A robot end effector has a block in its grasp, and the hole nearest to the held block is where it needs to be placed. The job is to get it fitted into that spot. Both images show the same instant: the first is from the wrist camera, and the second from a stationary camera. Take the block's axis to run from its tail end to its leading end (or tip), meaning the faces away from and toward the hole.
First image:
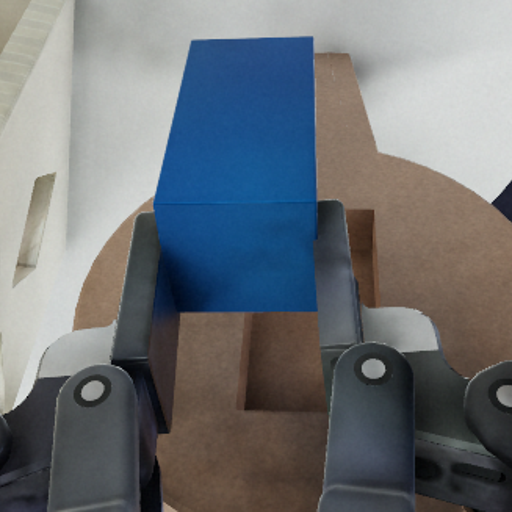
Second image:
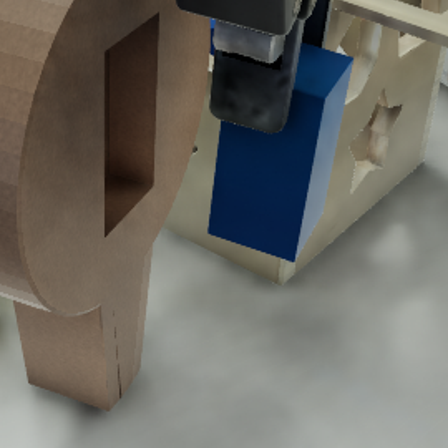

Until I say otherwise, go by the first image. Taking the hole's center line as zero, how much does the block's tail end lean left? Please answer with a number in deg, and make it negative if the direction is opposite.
0.0
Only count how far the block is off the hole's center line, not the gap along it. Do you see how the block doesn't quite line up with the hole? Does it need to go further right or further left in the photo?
It needs to go further right.
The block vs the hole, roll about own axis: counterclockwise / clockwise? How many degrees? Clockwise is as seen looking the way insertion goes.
1.2° counterclockwise
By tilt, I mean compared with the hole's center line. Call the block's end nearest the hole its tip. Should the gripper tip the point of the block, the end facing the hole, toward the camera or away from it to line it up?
Away from it
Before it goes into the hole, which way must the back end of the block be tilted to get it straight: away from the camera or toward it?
The back end must be tilted 2.8° toward the camera.
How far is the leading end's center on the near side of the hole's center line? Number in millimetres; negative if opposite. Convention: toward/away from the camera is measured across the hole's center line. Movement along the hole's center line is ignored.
-2.2
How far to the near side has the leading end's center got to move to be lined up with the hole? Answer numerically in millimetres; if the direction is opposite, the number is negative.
2.2
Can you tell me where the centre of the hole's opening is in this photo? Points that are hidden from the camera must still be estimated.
(312, 298)
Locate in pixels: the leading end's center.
(253, 213)
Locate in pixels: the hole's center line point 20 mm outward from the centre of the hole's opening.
(311, 242)
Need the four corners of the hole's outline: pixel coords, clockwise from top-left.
(254, 208), (374, 209), (388, 414), (235, 410)
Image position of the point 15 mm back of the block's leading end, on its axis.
(248, 161)
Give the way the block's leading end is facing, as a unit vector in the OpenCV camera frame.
[0.06, 0.80, 0.59]
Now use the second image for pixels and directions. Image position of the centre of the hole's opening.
(131, 126)
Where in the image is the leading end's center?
(234, 133)
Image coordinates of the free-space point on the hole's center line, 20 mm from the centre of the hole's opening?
(192, 142)
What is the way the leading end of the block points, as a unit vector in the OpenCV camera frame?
[-0.94, -0.30, 0.18]
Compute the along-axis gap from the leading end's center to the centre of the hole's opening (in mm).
28.3
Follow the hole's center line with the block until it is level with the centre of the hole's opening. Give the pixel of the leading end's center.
(151, 111)
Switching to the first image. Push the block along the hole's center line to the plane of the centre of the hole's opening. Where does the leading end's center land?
(260, 293)
